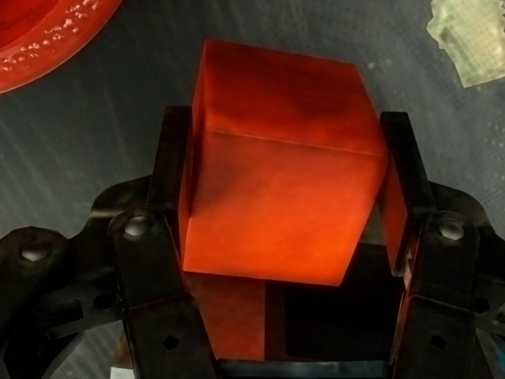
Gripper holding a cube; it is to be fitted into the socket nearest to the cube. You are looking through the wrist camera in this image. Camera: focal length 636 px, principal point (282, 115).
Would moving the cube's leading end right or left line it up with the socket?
Right
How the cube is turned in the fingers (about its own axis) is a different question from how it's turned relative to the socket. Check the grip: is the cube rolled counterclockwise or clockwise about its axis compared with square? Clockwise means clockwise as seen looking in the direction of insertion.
Counterclockwise
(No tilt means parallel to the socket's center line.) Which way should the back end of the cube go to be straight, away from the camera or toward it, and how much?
Away from the camera, 6.8 degrees.
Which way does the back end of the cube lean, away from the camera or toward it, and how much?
Toward the camera, 6.8 degrees.
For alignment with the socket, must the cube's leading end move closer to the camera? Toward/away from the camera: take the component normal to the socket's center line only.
Yes
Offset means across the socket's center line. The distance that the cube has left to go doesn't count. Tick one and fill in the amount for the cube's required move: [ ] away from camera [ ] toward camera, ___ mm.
Toward camera, 6.0 mm
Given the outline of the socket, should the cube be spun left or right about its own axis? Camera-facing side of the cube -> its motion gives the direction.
Left
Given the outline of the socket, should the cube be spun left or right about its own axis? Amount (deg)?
Left, 7.5°
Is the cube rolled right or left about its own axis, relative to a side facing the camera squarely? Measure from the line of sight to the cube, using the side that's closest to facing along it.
Right
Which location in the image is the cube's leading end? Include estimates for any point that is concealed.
(254, 222)
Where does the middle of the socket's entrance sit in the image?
(367, 302)
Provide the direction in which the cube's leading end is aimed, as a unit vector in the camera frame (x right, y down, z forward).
[-0.25, 0.83, 0.51]
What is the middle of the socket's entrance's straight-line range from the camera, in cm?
20.0 cm
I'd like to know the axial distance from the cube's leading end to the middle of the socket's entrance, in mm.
14.1 mm
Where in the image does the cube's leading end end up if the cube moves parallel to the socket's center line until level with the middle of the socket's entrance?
(247, 260)
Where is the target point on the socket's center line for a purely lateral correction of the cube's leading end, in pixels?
(378, 264)
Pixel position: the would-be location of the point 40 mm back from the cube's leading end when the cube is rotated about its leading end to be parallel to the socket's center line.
(275, 102)
